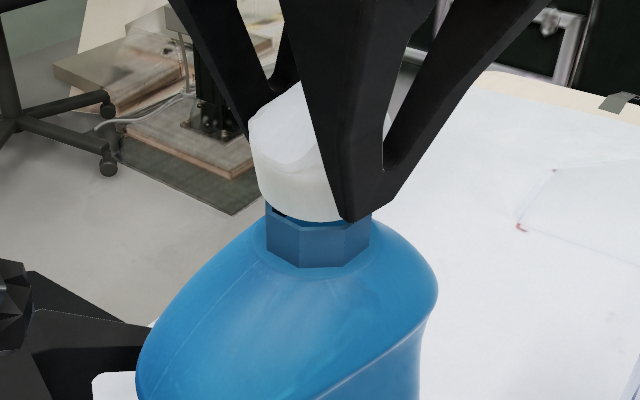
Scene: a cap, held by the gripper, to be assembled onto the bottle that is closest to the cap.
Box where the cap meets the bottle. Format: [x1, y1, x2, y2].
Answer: [180, 30, 420, 270]
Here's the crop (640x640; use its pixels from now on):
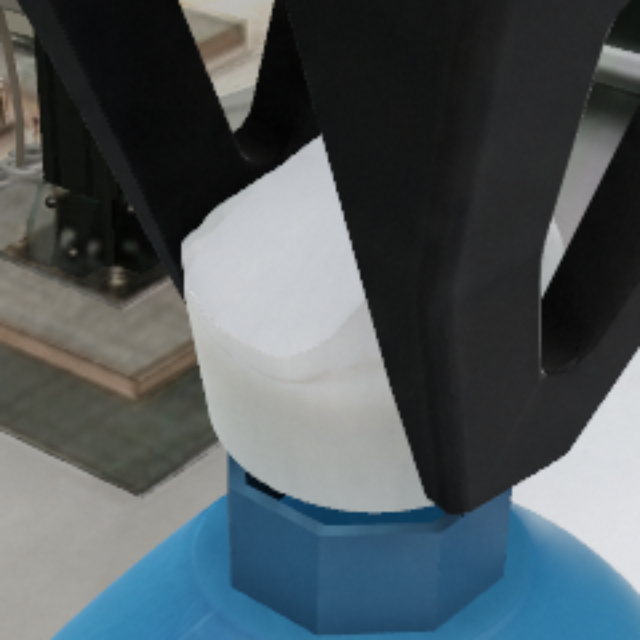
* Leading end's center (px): (382, 378)
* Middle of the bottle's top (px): (366, 451)
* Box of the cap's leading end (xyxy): [207, 259, 557, 512]
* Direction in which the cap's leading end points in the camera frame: [0.06, 0.66, 0.75]
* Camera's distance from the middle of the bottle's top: 15.9 cm
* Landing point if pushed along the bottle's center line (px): (380, 424)
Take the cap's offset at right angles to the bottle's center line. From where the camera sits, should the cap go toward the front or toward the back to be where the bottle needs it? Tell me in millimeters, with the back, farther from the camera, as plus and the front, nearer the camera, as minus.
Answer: -4.6 mm
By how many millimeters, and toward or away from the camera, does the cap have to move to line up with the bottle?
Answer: 4.6 mm toward the camera.
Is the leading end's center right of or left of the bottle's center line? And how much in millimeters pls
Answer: 1.1 mm right
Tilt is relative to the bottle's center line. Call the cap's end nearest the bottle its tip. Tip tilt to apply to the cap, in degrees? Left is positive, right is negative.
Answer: +5°
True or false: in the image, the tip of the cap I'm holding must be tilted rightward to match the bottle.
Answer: False
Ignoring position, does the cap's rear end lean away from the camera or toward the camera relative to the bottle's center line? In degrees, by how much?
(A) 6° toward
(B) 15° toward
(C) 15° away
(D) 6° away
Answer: B
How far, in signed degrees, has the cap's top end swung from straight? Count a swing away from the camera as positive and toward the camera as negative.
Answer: -15°
